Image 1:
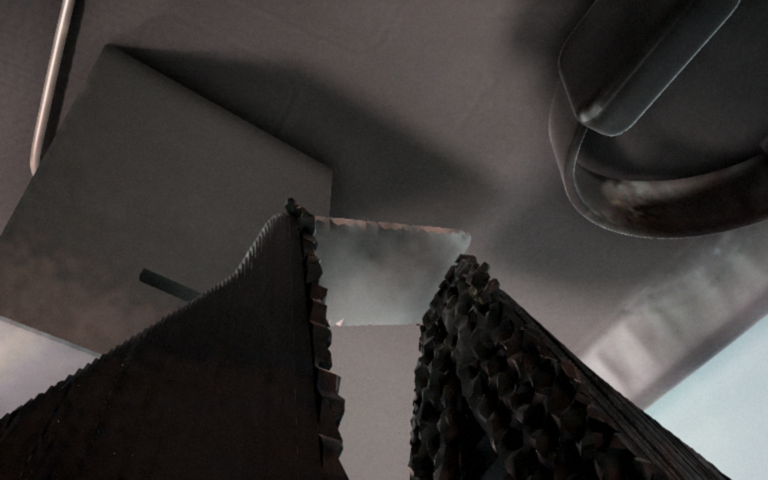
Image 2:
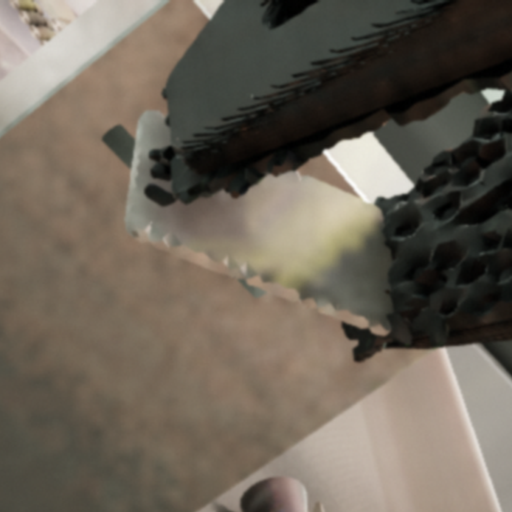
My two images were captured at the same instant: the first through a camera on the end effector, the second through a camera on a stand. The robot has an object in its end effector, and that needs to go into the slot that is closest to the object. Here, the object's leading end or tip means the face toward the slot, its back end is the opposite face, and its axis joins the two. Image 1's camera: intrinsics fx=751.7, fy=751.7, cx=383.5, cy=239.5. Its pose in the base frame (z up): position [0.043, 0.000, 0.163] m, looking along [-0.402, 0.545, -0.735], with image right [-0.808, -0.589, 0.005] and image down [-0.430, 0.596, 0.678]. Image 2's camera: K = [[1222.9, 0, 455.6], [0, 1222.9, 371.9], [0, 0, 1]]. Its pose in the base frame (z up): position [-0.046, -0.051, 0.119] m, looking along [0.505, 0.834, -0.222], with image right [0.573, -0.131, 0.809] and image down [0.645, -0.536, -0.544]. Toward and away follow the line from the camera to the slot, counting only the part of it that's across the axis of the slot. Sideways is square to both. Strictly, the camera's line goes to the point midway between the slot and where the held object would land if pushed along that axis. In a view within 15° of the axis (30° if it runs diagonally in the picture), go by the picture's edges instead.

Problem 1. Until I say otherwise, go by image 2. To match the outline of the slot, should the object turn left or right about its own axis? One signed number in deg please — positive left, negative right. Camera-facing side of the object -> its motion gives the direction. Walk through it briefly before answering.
Across its leading end, its midline runs from (141, 107) to (383, 212)
Matched to the slot, that would run from (174, 72) to (351, 240)
So it's rolled about 22° left
Final answer: -22
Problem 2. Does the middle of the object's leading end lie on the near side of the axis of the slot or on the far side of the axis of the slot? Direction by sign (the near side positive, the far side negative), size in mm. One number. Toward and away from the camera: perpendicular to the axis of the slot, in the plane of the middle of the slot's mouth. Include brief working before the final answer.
Image 2: leading end at (269, 162), slot at (191, 215)
Image 1: leading end at (345, 324), slot at (216, 307)
Let g be the gap along the axis, d the offset away from image 2's camera, and s the offset to the right in image 2
s ≈ 9.0 mm
In image 2 it looks -6.8 mm out along the axis: 0.43 g + 0.9 d - 0.05 s = -6.8
In image 1 it looks 10.5 mm out along the axis: 0.7 g + 0.28 d - 0.65 s = 10.5
Solving: g = 32.4 mm, d = -22.5 mm
Final answer: 22.5
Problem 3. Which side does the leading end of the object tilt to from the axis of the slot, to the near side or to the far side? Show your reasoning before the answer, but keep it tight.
If it were straight, the object would be seen about 23° from end-on
It's seen about 39° from end-on
Its back end leans 39 - 23 = 16° to the far side, so its leading end points to the near side
Final answer: near side
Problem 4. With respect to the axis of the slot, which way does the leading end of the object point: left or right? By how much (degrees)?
left, 2 degrees
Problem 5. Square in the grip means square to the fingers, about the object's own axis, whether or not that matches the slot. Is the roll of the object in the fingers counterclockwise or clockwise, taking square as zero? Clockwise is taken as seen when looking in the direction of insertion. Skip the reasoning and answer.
counterclockwise
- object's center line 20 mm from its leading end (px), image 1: (396, 223)
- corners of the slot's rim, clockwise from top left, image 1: (142, 267), (287, 331), (285, 344), (137, 280)
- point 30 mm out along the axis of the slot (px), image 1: (296, 213)
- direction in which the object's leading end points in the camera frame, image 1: [-0.39, 0.78, 0.49]
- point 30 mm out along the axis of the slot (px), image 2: (178, 323)
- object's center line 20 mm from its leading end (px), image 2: (272, 290)
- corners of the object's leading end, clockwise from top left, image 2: (144, 101), (387, 208), (380, 217), (138, 112)
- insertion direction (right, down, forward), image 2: [-0.13, -0.54, 0.83]
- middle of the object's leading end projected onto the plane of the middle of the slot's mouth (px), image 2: (268, 66)
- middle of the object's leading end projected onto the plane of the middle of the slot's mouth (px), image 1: (245, 419)
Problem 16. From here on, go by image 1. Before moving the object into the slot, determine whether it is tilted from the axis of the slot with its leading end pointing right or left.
right
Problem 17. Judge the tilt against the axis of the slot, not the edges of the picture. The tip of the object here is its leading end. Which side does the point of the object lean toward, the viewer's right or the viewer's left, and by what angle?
The viewer's right, 15°
